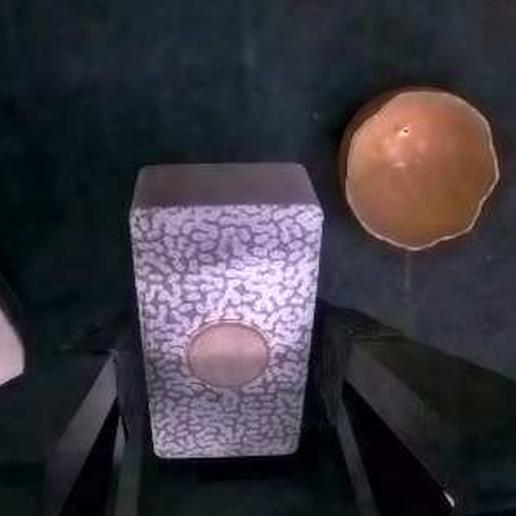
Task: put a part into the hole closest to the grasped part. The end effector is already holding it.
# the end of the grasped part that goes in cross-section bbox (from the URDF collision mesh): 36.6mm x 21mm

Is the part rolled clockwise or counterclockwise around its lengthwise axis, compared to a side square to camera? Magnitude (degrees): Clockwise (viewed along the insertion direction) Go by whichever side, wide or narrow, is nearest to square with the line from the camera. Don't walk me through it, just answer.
counterclockwise, 3.1°
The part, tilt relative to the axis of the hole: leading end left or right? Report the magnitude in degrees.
left, 0.9°
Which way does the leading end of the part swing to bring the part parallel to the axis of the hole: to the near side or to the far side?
near side
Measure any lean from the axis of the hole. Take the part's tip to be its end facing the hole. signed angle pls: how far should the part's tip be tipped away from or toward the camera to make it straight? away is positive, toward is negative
-5.9°
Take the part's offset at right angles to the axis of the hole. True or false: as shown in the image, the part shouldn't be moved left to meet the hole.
True
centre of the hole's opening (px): (262, 449)
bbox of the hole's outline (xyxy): [192, 419, 336, 481]
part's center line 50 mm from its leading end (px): (226, 269)
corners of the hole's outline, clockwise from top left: (192, 425), (322, 419), (336, 473), (194, 481)
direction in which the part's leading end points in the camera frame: [0.02, 0.80, 0.60]
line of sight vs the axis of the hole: 46.2°
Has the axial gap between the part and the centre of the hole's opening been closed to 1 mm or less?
no
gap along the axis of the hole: 8.3 mm
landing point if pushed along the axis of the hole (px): (224, 450)
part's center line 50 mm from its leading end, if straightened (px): (223, 257)
